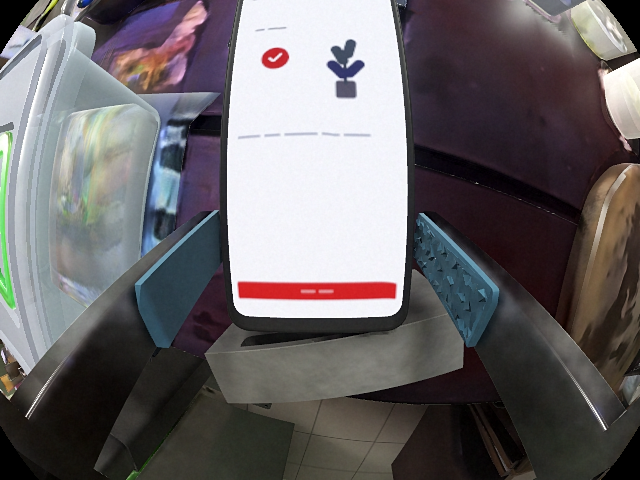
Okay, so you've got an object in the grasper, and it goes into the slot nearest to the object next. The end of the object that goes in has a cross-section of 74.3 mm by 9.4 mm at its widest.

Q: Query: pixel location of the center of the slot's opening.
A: [316, 332]

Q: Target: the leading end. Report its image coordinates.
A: [317, 329]

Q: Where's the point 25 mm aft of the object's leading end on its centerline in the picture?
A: [317, 272]

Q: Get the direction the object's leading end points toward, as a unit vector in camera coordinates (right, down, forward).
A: [0.00, 0.99, 0.14]

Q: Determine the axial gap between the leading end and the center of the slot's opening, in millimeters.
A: 7

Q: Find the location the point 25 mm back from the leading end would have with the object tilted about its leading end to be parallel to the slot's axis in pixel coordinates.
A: [303, 273]

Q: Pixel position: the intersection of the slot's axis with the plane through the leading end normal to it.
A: [313, 319]

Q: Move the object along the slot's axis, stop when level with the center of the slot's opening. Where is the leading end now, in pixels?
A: [321, 343]

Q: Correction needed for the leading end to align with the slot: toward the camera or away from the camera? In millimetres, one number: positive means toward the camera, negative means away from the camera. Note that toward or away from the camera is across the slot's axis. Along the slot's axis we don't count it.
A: -12

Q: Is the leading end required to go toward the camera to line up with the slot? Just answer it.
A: no

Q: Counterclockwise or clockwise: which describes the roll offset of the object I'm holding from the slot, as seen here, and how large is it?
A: Counterclockwise, 4°.

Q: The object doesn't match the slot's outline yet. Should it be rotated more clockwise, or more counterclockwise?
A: It should be rotated more clockwise.

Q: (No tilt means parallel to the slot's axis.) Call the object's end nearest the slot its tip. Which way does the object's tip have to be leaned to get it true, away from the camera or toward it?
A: Toward

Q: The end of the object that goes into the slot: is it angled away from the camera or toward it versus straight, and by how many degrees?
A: Away from the camera, 4°

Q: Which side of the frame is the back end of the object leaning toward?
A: Right

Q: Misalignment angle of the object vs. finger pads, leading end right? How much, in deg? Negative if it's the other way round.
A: 0
